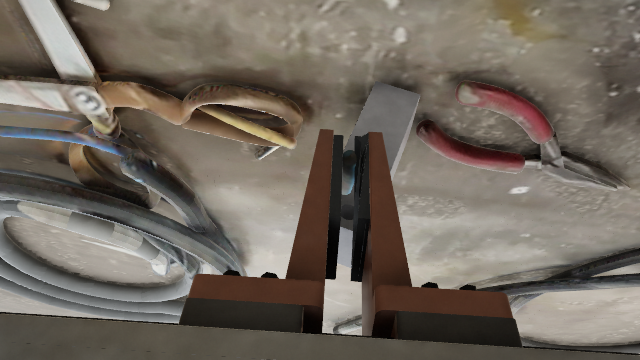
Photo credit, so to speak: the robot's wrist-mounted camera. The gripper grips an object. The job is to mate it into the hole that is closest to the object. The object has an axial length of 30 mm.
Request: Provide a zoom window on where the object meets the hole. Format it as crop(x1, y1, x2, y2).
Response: crop(290, 130, 420, 260)
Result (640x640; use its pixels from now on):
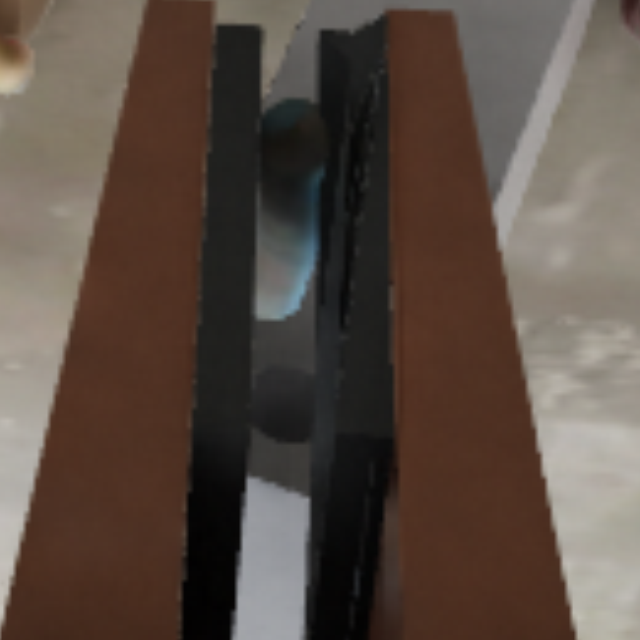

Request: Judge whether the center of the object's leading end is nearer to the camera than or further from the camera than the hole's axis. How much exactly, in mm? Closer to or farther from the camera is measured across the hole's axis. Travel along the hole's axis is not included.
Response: further, 5.4 mm

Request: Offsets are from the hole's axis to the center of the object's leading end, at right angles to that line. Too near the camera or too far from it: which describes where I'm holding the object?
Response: Too far from it.

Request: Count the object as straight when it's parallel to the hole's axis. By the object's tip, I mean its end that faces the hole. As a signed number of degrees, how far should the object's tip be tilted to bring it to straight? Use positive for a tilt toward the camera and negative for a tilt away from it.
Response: +12°

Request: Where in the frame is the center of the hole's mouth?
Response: (288, 404)

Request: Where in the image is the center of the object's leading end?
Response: (270, 296)

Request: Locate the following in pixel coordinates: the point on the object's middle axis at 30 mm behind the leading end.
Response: (296, 122)

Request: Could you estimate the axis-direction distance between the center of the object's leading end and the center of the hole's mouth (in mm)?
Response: 5.8 mm

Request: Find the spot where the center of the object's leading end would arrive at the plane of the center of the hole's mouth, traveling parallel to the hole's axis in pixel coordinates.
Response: (264, 337)
